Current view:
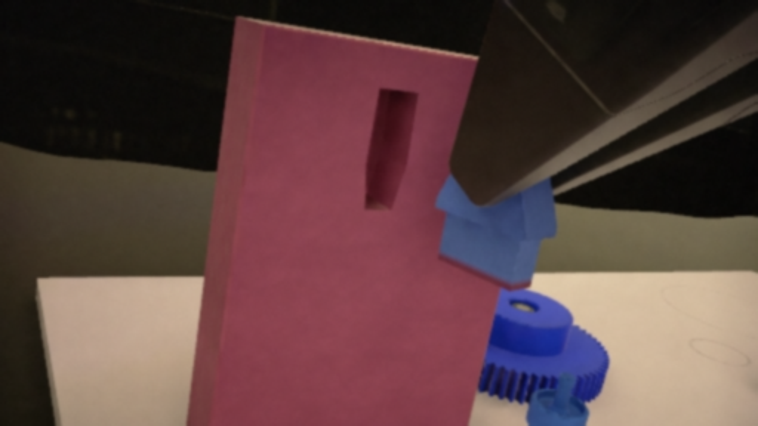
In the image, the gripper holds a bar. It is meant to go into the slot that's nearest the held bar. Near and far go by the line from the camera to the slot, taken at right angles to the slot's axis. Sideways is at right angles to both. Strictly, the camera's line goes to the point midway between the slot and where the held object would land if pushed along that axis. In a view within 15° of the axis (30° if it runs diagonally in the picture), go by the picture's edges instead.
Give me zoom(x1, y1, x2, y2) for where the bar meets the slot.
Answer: zoom(260, 40, 530, 310)
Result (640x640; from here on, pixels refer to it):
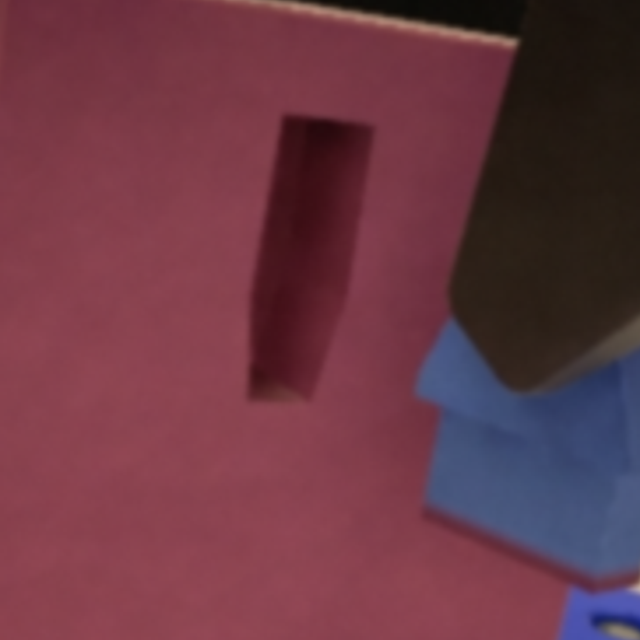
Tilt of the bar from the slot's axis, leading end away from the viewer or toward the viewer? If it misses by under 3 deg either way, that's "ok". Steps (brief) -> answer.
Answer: Leading end at [458, 361]
10 mm back along its center line: [551, 393]
If it were straight, that would be at [527, 397]
The difference has a component of 22.9 px away from the viewer
At about 9.9 px/mm, that's 22.9 / 9.9 = 2.3 mm
Its rear end leans asin(2.3 / 10) = 13° that way, so its leading end points toward the viewer
=> Toward
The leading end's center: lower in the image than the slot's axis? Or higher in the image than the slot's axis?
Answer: Lower
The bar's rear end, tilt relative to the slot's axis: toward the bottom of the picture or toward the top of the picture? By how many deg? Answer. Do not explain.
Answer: 7 deg up
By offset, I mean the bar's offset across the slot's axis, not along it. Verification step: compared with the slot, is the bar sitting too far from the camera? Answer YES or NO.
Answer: YES
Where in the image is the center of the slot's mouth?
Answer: [305, 263]
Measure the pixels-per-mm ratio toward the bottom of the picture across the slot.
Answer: 10.9
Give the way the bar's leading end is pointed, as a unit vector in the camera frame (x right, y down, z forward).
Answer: [-0.66, -0.28, 0.70]
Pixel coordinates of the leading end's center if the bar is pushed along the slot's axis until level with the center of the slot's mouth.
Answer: [330, 292]
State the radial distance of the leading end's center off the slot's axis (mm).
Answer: 4.1
